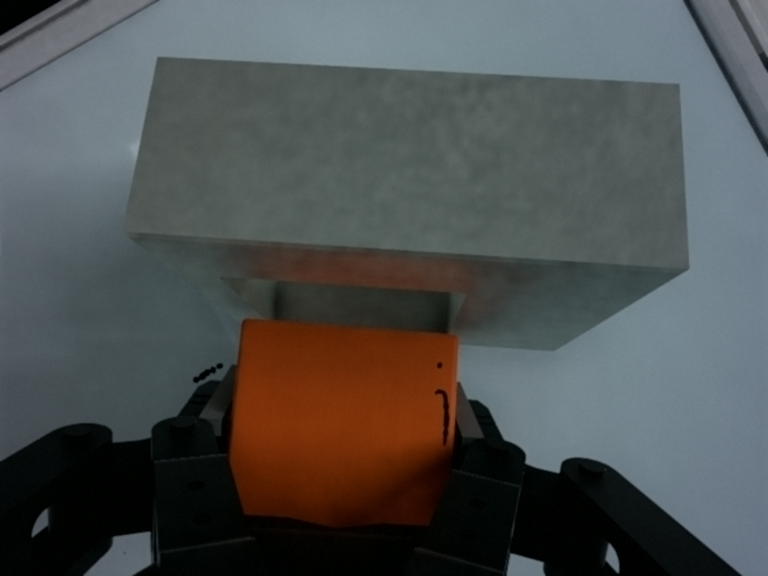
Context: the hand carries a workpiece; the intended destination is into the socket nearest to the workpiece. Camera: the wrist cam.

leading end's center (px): (350, 334)
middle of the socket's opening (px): (351, 312)
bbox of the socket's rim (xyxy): [218, 276, 466, 337]
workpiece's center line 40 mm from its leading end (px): (337, 489)
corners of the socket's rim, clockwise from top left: (218, 276), (466, 293), (447, 337), (270, 325)
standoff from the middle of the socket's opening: 3 mm
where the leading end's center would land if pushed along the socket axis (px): (351, 324)
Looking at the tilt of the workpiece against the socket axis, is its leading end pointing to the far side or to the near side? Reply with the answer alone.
near side
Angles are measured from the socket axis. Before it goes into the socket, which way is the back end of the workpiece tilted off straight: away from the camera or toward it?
The back end is tilted 5° away from the camera.
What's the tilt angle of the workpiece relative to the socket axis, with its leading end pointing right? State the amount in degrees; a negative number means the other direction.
-1
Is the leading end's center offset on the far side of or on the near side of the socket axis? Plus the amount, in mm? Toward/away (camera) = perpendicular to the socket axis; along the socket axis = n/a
far side, 16 mm
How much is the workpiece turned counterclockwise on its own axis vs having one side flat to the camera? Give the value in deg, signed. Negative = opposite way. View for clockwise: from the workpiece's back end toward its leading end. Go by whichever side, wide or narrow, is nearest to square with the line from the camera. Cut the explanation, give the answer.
0
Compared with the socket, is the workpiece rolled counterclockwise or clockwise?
clockwise
